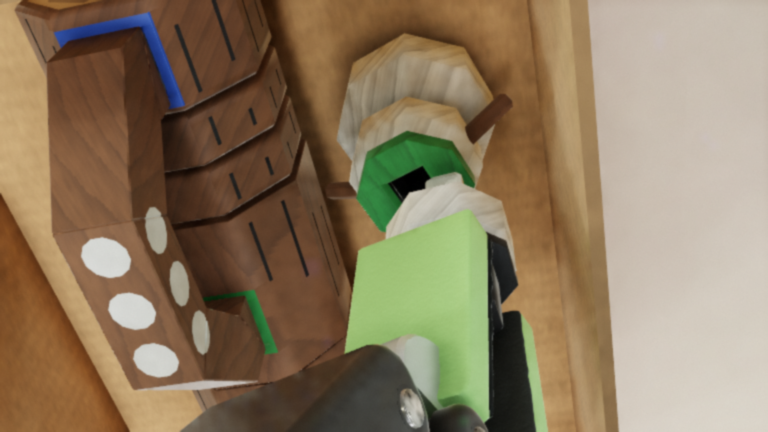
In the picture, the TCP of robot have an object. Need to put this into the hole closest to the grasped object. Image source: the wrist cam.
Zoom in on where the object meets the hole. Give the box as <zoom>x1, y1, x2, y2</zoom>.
<zoom>310, 70, 550, 310</zoom>
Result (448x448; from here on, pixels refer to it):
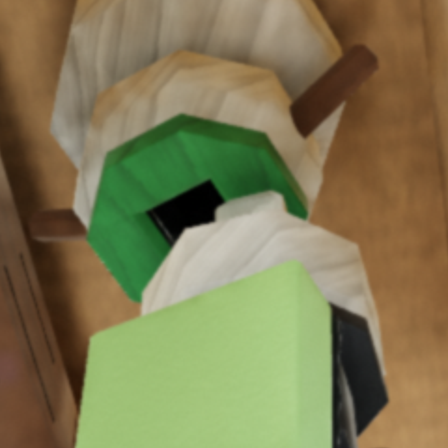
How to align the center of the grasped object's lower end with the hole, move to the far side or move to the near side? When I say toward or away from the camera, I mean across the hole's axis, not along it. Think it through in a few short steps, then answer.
Leading end at (256, 212), hole at (196, 228)
Gap along the axis ≈ 0.7 mm
Pushed straight in, it lands at (256, 209)
Its miss has a component of 18.2 px to the near side
Scale that way ≈ 7.12 px/mm
Offset = 18.2 / 7.12 = 2.6 mm
=> Far side
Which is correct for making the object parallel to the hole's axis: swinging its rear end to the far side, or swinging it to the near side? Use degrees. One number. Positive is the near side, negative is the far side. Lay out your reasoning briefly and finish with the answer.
If it were straight, the object would be seen about 31° from end-on
It's seen about 36° from end-on
Its rear end leans 36 - 31 = 5° to the far side, so its leading end points to the near side
=> 5
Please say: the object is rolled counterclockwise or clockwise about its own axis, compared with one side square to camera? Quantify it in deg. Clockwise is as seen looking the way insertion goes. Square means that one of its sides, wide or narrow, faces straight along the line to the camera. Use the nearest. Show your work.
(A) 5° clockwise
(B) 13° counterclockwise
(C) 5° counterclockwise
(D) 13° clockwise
Across its leading end, its midline runs from (229, 218) to (283, 206)
Square to the camera, that would run from (228, 213) to (284, 211)
So it's rolled about 13° counterclockwise
=> B
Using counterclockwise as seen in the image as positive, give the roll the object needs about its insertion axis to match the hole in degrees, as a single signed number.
14
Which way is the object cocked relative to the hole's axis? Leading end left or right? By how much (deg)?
0°
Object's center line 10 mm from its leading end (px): (258, 264)
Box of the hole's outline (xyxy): [137, 177, 255, 277]
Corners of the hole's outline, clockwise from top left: (137, 215), (212, 177), (255, 241), (181, 277)
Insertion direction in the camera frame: [0.04, -0.55, 0.83]
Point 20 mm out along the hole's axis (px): (195, 325)
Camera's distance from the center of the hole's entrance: 18.5 cm
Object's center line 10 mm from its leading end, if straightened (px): (258, 258)
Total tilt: 4°
